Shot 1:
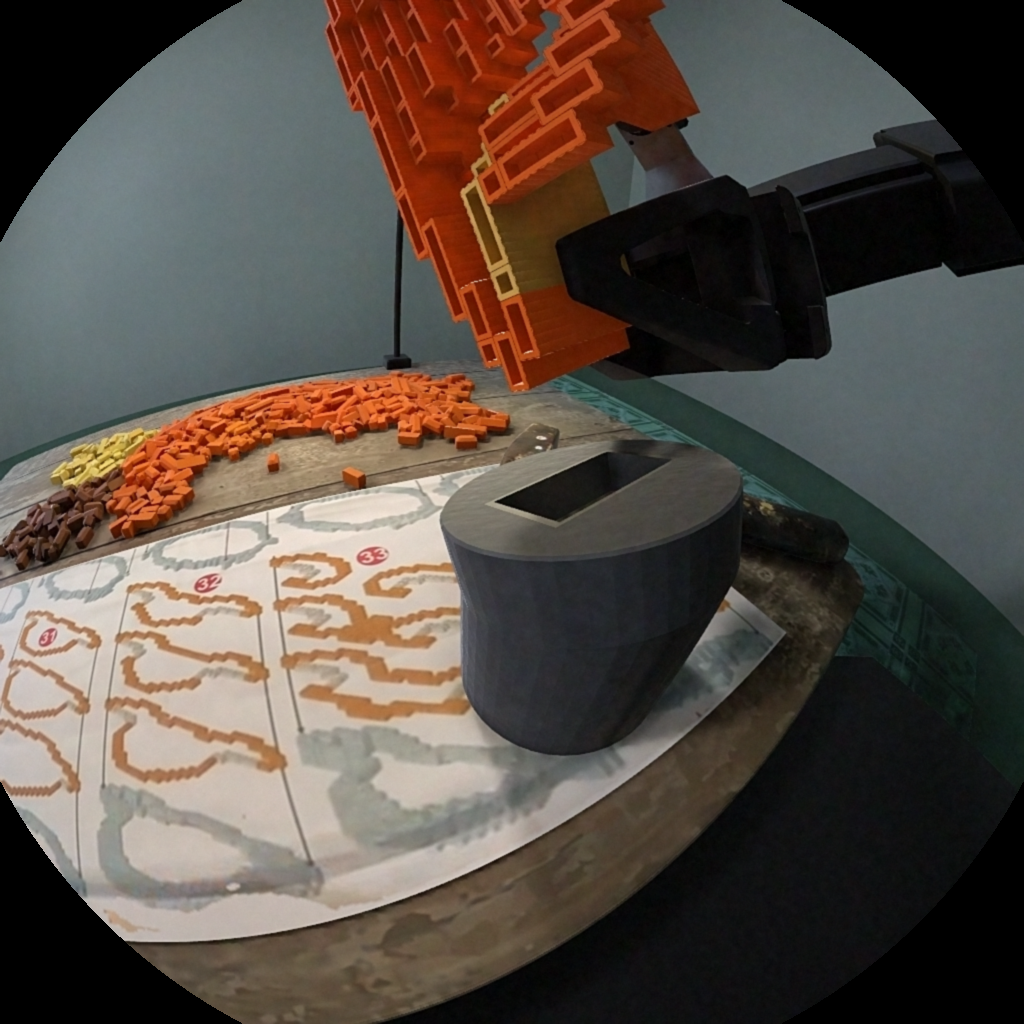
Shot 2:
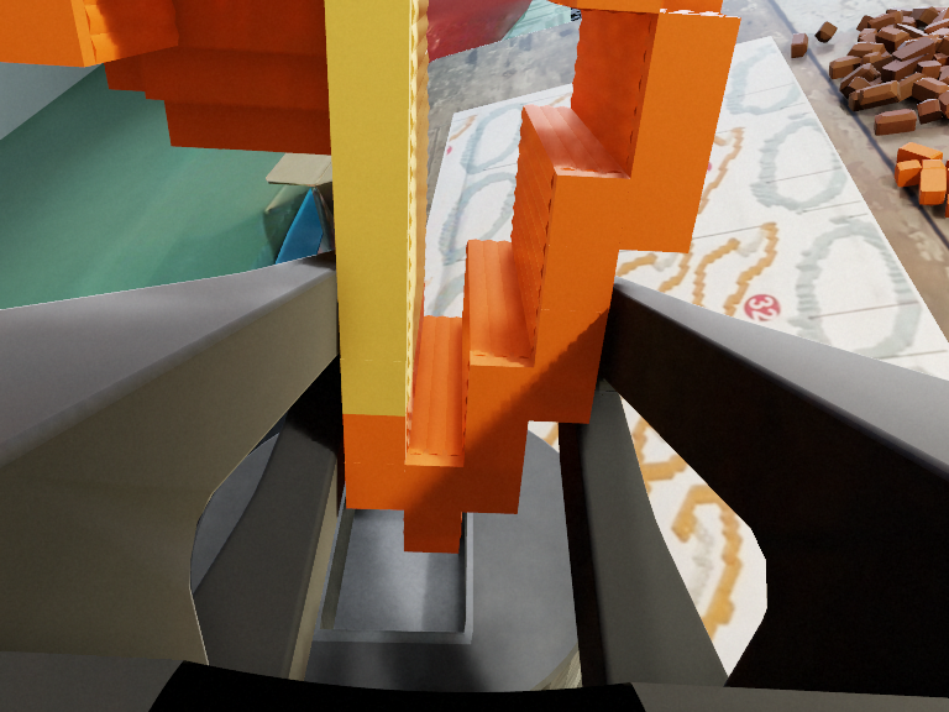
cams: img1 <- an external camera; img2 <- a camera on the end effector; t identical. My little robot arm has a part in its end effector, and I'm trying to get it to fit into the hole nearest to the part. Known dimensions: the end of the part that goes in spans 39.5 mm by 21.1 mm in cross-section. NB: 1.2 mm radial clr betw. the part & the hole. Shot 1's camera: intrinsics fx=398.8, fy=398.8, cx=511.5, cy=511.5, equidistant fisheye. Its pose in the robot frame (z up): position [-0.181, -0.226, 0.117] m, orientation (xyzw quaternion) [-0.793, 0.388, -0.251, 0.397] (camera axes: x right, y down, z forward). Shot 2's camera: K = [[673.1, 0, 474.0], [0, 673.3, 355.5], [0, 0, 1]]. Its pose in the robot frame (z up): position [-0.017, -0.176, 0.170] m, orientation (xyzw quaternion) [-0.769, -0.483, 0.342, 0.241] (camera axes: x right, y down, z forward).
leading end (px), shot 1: x=576, y=367
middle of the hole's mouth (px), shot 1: x=588, y=479
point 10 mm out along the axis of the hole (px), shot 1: x=582, y=440
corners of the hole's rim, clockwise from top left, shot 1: x=493, y=501, x=606, y=451, x=672, y=459, x=559, y=522
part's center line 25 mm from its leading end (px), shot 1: x=548, y=275
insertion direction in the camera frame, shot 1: [0.20, 0.91, 0.37]
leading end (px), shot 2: x=436, y=457
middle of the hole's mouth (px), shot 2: x=403, y=526
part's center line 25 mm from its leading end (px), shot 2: x=442, y=307
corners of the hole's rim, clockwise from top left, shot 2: x=355, y=444, x=467, y=448, x=465, y=632, x=318, y=629
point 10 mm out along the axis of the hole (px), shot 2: x=402, y=489
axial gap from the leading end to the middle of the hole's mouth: 26.9 mm
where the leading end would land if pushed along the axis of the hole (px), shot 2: x=434, y=567
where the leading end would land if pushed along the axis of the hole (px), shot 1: x=593, y=465
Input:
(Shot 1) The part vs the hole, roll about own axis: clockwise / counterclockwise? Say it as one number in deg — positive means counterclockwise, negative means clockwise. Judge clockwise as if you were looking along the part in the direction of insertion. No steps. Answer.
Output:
0
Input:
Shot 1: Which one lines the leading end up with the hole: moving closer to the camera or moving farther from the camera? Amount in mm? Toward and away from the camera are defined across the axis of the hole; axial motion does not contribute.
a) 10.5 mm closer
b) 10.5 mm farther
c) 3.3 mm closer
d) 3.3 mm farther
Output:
a
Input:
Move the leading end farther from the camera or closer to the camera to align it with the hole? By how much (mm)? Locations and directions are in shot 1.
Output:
10.5 mm closer
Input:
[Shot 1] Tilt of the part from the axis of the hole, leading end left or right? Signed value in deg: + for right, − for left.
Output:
6
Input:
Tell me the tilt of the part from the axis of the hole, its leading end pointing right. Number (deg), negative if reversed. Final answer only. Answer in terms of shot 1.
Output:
6
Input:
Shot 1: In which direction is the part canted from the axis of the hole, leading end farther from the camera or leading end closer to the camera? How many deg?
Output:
5° farther
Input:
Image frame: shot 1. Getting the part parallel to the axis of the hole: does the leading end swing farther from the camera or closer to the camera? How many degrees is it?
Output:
5° closer
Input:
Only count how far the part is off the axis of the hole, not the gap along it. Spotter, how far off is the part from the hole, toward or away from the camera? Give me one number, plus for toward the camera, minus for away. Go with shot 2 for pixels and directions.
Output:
+9.1 mm
